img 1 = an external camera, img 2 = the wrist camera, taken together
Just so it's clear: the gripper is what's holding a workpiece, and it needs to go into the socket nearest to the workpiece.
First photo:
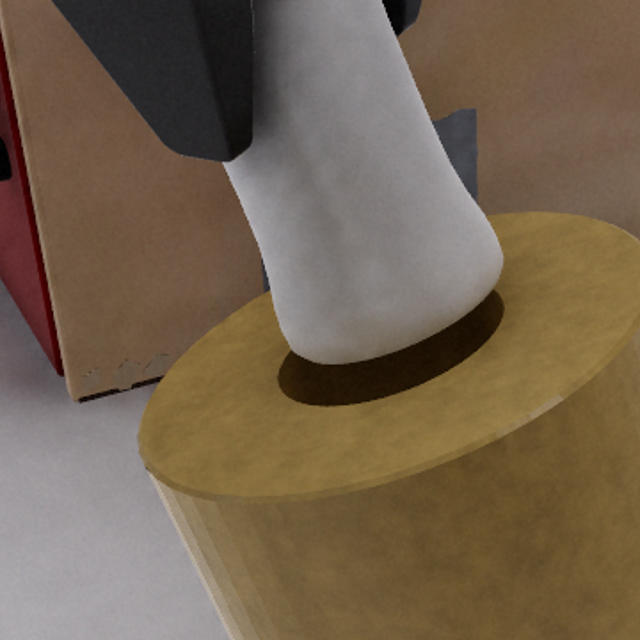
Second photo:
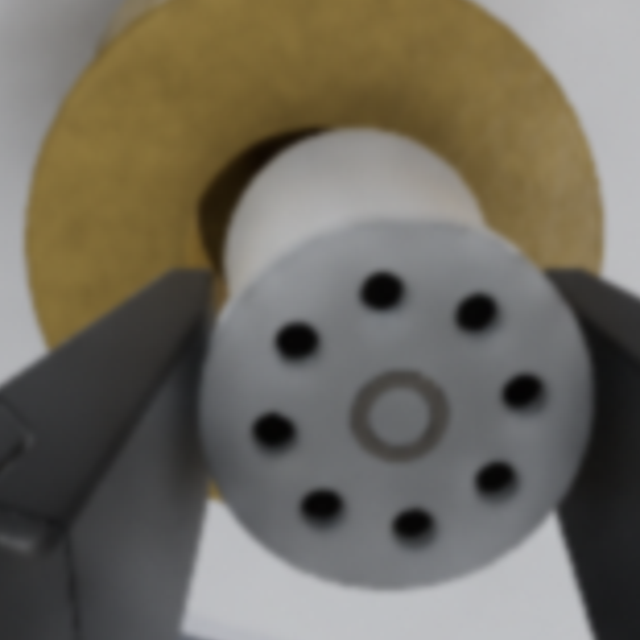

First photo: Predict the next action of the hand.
Tilt the workpiece's tail end 3° to the right, pivoting on its leading end. Move the workpiece 2.7 mm to the left and 3.7 mm nearer to the camera. Then push it straight in.
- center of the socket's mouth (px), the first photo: (390, 340)
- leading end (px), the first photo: (399, 307)
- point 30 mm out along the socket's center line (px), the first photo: (307, 127)
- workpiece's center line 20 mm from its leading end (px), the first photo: (338, 168)
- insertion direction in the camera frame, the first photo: [0.30, 0.79, 0.53]
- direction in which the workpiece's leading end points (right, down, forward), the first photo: [0.36, 0.79, 0.50]
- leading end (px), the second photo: (355, 255)
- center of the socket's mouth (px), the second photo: (316, 256)
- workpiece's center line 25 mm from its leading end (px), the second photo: (370, 310)
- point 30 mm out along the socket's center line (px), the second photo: (328, 341)
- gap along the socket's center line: 2.4 mm
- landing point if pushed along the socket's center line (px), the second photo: (354, 249)
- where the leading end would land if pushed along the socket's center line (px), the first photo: (405, 322)

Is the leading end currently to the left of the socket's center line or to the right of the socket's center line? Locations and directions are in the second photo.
right
